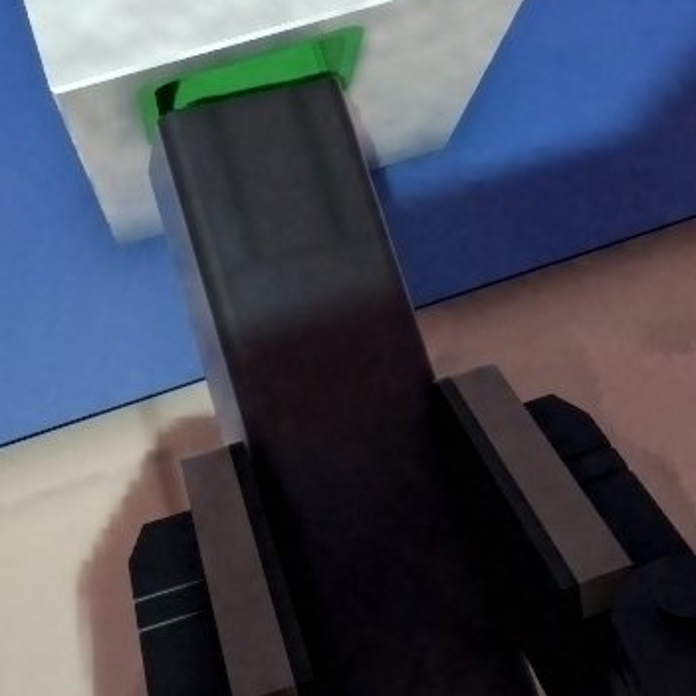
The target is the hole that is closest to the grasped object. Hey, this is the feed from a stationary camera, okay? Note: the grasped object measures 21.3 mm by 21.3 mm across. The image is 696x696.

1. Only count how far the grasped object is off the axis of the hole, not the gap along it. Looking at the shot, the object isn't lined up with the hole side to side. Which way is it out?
Left
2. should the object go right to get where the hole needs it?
yes
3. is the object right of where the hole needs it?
no
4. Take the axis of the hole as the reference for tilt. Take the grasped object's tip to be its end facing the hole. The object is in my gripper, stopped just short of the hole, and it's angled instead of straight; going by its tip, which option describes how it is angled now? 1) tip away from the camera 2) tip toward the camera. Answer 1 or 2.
1
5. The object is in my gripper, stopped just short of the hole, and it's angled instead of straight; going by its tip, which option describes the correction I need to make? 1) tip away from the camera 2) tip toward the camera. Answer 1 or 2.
2
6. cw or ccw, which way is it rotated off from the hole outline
cw
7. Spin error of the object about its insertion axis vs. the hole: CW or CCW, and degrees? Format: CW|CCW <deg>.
CW 8
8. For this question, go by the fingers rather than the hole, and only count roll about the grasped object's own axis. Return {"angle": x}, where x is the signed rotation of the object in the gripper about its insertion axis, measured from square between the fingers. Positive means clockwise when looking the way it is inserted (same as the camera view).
{"angle": 7}
